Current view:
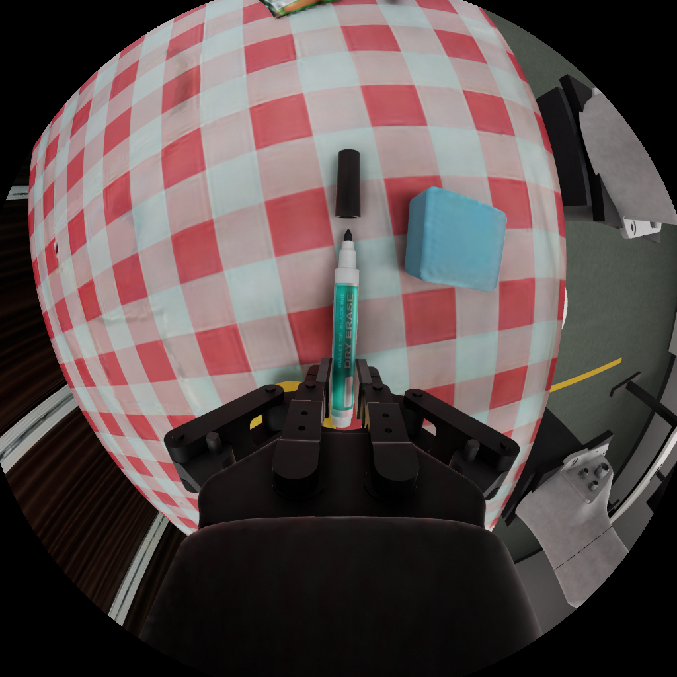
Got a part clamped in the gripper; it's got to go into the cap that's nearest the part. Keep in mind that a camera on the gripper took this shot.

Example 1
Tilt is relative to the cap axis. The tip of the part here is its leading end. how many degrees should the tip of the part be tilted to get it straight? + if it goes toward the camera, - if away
+14.2°
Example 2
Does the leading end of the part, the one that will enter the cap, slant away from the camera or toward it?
away
